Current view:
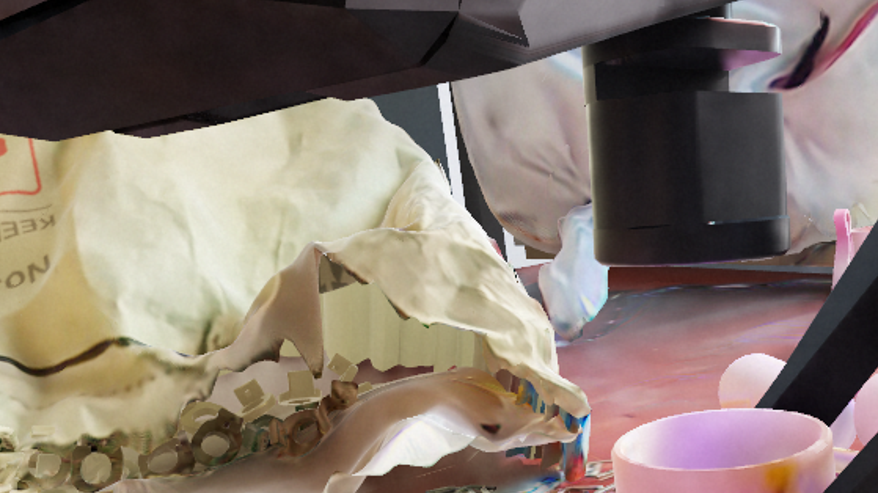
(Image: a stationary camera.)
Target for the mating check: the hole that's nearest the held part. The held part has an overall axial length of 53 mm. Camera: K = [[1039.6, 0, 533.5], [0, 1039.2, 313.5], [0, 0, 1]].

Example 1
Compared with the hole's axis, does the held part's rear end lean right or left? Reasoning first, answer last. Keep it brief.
Leading end at (691, 259)
30 mm back along its center line: (680, 42)
If it were straight, that would be at (669, 42)
The difference has a component of 10.8 px right
At about 7.38 px/mm, that's 10.8 / 7.38 = 1.5 mm
Its rear end leans asin(1.5 / 30) = 3° that way, so its leading end points left
Answer: right

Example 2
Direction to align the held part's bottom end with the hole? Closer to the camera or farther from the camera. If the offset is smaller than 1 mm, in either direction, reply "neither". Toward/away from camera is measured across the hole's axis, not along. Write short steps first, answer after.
Leading end at (691, 259), hole at (719, 437)
Gap along the axis ≈ 25.7 mm
Pushed straight in, it lands at (709, 434)
Its miss has a component of 3.6 px farther from the camera
Scale that way ≈ 1.98 px/mm
Offset = 3.6 / 1.98 = 1.8 mm
Answer: closer

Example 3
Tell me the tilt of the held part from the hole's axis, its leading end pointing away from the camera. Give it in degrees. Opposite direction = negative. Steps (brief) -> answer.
If it were straight, the held part would be seen about 83° from end-on
It's seen about 87° from end-on
Its rear end leans 87 - 83 = 4° farther from the camera, so its leading end points closer to the camera
Answer: -4

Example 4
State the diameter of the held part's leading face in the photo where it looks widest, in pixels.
196 px

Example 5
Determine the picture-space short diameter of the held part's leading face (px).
11 px

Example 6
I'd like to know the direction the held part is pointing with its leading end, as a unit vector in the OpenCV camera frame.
[0.07, 0.99, 0.10]
